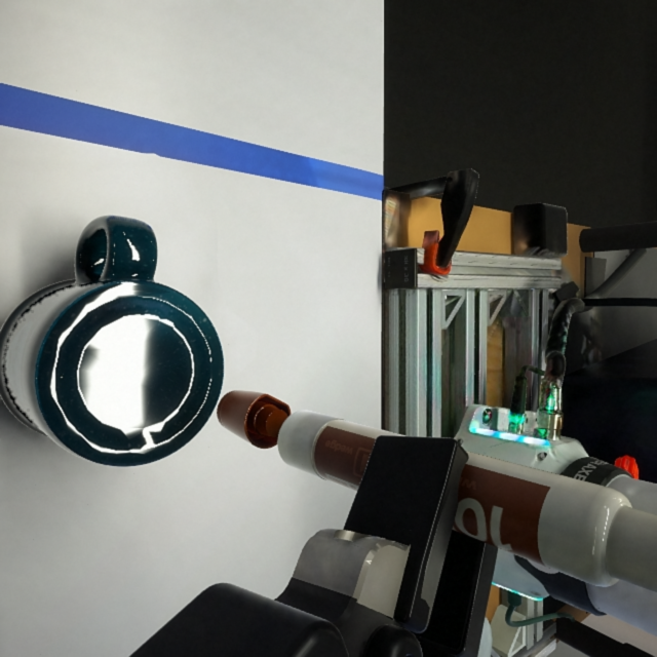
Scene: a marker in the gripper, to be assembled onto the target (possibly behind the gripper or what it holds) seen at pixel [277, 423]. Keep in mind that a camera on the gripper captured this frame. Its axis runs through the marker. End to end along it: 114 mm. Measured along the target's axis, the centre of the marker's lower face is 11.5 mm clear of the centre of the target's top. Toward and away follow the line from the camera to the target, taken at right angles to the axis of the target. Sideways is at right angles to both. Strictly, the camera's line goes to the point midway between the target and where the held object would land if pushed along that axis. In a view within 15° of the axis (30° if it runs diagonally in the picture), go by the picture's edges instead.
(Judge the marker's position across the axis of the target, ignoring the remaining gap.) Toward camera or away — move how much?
2 mm toward the camera.
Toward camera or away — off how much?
2 mm away from the camera.
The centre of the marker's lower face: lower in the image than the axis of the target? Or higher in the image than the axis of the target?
Lower
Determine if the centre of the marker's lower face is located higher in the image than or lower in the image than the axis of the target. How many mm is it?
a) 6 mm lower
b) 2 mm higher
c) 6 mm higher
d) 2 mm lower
d
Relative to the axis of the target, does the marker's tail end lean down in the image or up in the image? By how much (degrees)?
0 degrees
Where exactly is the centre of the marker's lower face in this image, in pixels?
(300, 438)
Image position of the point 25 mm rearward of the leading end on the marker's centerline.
(356, 456)
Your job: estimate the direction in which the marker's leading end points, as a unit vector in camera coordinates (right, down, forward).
[-0.65, -0.04, 0.76]
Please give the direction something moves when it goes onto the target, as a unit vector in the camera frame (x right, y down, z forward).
[-0.64, -0.04, 0.77]
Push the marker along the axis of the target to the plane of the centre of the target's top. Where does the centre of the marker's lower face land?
(279, 431)
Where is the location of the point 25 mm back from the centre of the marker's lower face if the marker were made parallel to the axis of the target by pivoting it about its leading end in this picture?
(355, 456)
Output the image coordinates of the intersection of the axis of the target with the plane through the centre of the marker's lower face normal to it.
(298, 430)
